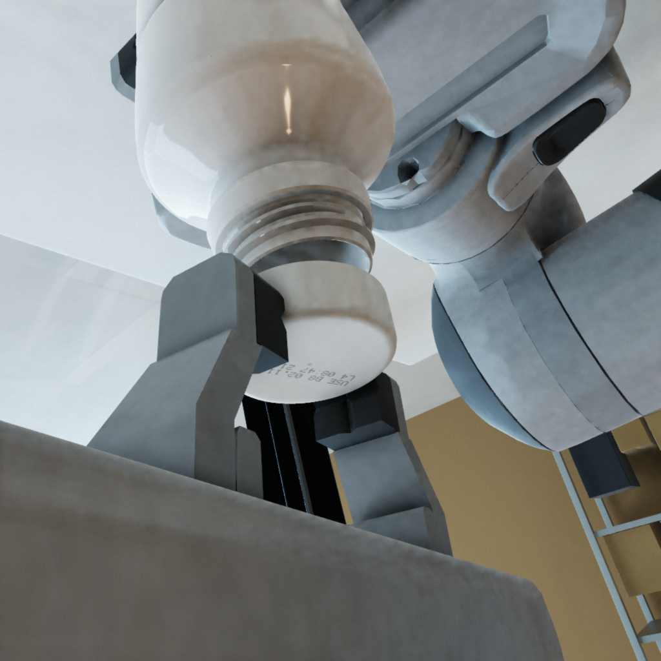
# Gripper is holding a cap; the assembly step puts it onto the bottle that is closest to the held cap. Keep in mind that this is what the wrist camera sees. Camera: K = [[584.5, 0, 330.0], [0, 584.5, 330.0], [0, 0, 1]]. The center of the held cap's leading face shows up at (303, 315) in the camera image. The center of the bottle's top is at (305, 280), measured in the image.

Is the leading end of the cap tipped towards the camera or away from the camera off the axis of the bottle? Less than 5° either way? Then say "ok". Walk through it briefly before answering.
If it were straight, the cap would be seen about 63° from end-on
It's seen about 55° from end-on
Its tail end leans 63 - 55 = 8° towards the camera, so its leading end points away from the camera
Answer: away

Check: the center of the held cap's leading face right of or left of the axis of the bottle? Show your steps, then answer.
Leading end at (303, 315), bottle at (305, 280)
Gap along the axis ≈ 8.8 mm
Pushed straight on, it lands at (294, 282)
Its miss has a component of 10.6 px left
Scale that way ≈ 4.31 px/mm
Offset = 10.6 / 4.31 = 2.5 mm
Answer: left

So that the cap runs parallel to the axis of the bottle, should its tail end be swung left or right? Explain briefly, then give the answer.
Leading end at (303, 315)
10 mm back along its center line: (309, 353)
If it were straight, that would be at (313, 355)
The difference has a component of 3.0 px left
At about 4.6 px/mm, that's 3.0 / 4.6 = 0.7 mm
Its tail end leans asin(0.7 / 10) = 4° that way, so its leading end points right
Answer: right
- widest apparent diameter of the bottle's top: 144 px
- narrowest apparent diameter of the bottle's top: 73 px
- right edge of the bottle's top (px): (374, 262)
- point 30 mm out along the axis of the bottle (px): (336, 399)
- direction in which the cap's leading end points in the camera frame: [-0.16, -0.82, 0.55]
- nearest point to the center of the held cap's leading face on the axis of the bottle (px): (313, 312)
